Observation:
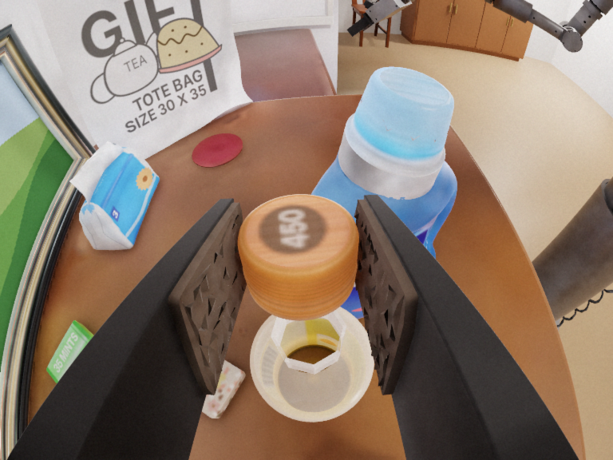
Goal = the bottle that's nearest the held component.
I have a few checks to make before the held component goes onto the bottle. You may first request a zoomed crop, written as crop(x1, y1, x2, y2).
crop(160, 200, 420, 460)
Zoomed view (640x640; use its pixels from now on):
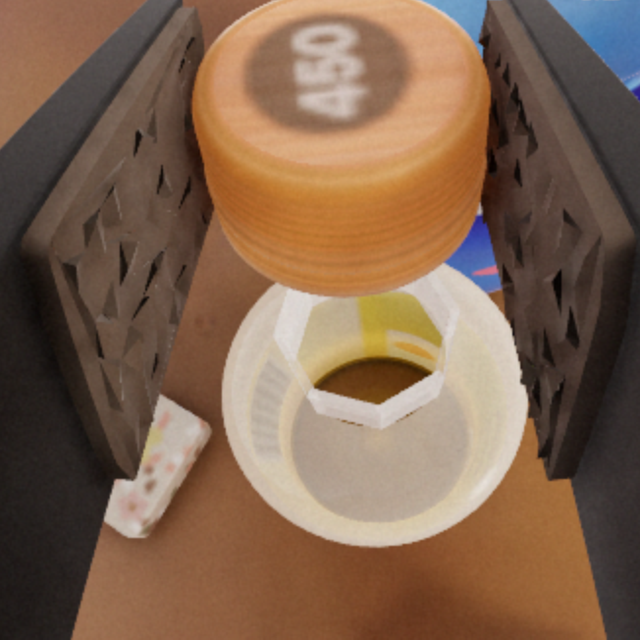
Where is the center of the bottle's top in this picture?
(367, 324)
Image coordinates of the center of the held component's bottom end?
(347, 183)
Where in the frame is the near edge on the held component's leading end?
(361, 299)
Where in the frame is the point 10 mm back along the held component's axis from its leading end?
(343, 127)
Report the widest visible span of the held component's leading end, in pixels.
264
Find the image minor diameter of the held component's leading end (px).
208
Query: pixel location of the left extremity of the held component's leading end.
(216, 194)
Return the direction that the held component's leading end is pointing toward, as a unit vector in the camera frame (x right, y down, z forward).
[0.04, 0.73, 0.68]
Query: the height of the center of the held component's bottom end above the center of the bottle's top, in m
0.0224
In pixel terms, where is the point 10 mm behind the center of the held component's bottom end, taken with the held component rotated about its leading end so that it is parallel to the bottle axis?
(342, 141)
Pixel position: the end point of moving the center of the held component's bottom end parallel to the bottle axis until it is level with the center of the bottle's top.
(355, 251)
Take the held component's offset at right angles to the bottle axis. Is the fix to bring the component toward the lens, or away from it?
Toward the lens, 11.3 mm.
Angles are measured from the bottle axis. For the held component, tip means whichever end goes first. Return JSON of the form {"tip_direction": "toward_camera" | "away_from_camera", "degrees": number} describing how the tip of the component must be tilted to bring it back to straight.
{"tip_direction": "away_from_camera", "degrees": 11}
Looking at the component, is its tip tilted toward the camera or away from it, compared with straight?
toward
